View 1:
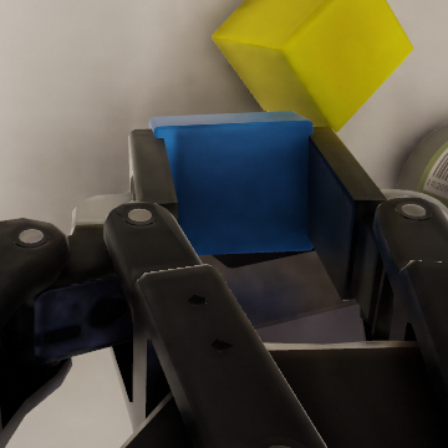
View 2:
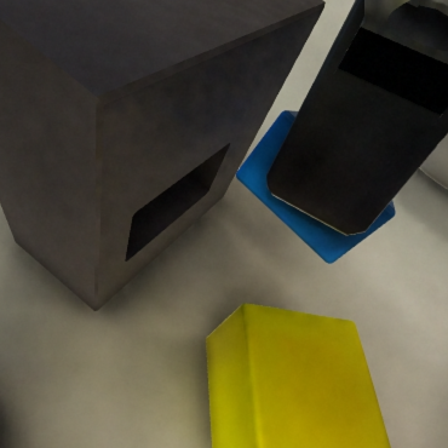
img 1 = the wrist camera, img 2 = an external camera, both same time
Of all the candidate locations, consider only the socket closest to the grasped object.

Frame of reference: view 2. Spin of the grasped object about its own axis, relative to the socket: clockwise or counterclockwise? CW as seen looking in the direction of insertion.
Clockwise
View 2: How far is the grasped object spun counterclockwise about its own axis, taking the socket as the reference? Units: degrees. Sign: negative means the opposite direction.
-19
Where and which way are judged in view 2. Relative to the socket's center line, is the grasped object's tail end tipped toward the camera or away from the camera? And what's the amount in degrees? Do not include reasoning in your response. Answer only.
Away, 1°
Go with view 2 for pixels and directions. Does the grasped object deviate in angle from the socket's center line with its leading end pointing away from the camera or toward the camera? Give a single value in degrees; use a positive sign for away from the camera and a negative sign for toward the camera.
-1
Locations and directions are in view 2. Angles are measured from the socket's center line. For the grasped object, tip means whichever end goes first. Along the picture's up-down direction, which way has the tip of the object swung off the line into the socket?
Upward
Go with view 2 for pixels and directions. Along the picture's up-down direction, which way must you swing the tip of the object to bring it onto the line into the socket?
Downward
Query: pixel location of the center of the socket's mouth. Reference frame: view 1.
(275, 241)
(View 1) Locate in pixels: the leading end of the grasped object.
(229, 243)
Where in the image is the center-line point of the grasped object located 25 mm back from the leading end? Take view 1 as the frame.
(227, 137)
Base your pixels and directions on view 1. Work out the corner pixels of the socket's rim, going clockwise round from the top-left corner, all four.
(193, 241), (314, 217), (359, 241), (229, 269)
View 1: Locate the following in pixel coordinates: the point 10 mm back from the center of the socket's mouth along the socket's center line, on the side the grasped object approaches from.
(275, 205)
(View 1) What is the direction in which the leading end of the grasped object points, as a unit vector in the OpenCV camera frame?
[0.04, 0.99, 0.12]
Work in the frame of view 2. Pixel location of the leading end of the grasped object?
(276, 139)
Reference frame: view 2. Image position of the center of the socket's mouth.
(179, 201)
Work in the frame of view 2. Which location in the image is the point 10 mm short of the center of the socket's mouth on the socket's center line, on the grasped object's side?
(208, 225)
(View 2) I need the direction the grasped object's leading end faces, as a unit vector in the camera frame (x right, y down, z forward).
[-0.72, -0.69, 0.02]
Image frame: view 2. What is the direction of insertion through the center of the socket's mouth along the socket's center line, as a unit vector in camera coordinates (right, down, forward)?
[-0.76, -0.64, 0.06]
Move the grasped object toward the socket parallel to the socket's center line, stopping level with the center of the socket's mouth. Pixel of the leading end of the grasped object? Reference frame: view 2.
(247, 116)
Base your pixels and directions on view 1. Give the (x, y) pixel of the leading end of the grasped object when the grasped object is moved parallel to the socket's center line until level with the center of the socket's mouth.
(230, 281)
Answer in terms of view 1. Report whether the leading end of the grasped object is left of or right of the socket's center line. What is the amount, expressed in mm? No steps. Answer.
Left, 11.0 mm
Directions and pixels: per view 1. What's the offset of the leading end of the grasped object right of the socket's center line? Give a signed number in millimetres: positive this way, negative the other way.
-11.0
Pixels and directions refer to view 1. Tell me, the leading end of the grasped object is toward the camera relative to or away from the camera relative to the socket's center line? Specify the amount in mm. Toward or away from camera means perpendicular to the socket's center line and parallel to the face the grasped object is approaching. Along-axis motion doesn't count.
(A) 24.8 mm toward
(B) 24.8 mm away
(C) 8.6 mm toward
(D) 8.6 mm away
A
